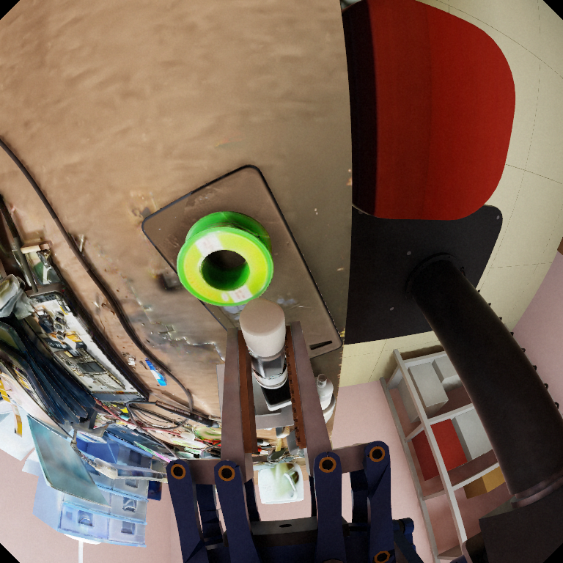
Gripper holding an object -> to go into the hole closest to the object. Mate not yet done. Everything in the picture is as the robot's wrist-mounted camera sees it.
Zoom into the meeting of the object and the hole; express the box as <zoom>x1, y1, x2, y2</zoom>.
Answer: <zoom>200, 330, 360, 490</zoom>
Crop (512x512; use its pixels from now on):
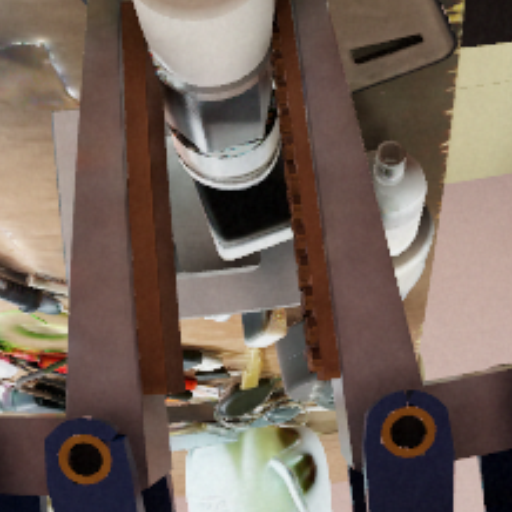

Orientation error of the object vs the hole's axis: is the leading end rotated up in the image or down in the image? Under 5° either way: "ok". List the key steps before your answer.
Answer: Leading end at [245, 192]
50 mm back along its center line: [225, 71]
If it were straight, that would be at [228, 172]
The difference has a component of 102.9 px up in the image
At about 6.94 px/mm, that's 102.9 / 6.94 = 14.8 mm
Its tail end leans asin(14.8 / 50) = 17° that way, so its leading end points down in the image
Final answer: down

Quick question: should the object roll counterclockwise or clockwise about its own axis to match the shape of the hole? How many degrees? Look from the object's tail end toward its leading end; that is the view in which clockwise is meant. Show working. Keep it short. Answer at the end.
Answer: Across its leading end, its midline runs from [201, 206] to [288, 177]
Matched to the hole, that would run from [199, 197] to [291, 186]
So it's rolled about 13° counterclockwise
Final answer: clockwise, 13°

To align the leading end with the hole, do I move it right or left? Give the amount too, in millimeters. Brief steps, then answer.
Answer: Leading end at [245, 192], hole at [200, 204]
Gap along the axis ≈ 6.9 mm
Pushed straight in, it lands at [246, 193]
Its miss has a component of 46.2 px right
Scale that way ≈ 4.95 px/mm
Offset = 46.2 / 4.95 = 9.3 mm
Final answer: left, 9.3 mm

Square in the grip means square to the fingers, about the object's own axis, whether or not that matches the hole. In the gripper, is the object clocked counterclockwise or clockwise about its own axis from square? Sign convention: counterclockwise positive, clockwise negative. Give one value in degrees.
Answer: 14

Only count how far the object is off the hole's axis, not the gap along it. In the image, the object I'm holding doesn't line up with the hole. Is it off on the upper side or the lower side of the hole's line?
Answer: upper

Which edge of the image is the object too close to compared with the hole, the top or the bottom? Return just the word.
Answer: top
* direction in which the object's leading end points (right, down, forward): [0.04, 0.69, 0.72]
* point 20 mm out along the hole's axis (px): [189, 200]
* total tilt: 17°
